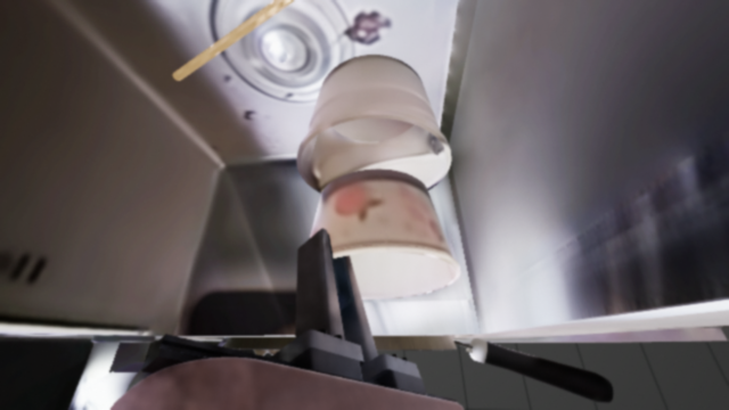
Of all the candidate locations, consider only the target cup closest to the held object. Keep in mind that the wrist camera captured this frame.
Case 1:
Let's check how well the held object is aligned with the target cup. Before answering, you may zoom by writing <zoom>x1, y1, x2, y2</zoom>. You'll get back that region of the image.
<zoom>260, 80, 540, 360</zoom>
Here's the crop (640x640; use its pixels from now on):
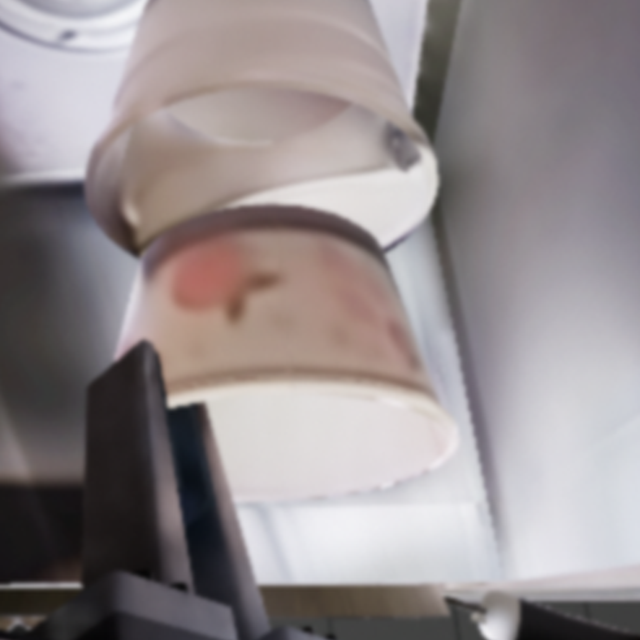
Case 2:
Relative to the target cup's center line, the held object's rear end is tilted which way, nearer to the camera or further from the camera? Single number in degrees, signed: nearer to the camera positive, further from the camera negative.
4.7
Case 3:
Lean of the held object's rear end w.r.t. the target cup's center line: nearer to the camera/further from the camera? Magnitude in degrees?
nearer, 4.7 degrees
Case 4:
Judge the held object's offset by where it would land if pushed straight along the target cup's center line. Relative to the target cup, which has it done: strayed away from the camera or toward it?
away
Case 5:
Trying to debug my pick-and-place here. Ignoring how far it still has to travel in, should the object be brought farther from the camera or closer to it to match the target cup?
Closer
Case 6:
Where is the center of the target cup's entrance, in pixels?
(259, 207)
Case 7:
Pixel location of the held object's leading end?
(262, 282)
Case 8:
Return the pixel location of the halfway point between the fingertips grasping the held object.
(142, 381)
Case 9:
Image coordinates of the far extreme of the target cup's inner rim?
(261, 282)
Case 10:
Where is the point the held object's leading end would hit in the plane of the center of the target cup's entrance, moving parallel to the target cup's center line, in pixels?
(260, 219)
